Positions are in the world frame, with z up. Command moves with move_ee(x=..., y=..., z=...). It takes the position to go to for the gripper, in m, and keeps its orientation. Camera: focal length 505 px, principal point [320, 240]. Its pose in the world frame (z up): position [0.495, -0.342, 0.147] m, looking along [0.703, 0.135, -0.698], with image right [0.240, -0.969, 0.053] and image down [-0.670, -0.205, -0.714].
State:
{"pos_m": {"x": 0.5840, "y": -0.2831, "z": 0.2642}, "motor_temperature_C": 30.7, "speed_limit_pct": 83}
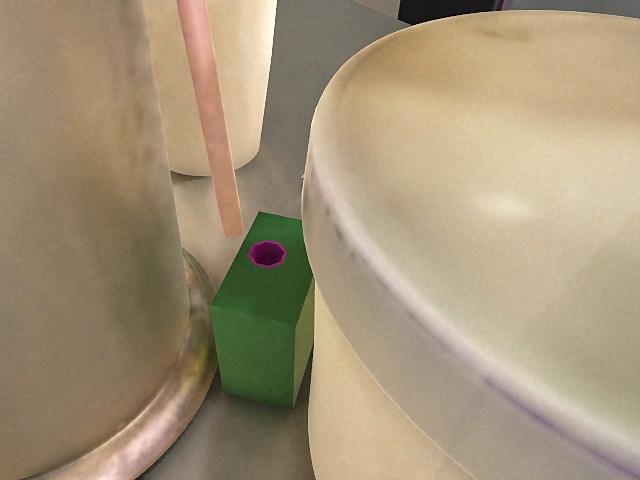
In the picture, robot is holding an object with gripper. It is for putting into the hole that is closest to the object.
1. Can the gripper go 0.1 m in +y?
move_ee(x=0.5840, y=-0.1831, z=0.2642)
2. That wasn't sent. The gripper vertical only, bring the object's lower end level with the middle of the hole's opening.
move_ee(x=0.5840, y=-0.2831, z=0.2579)
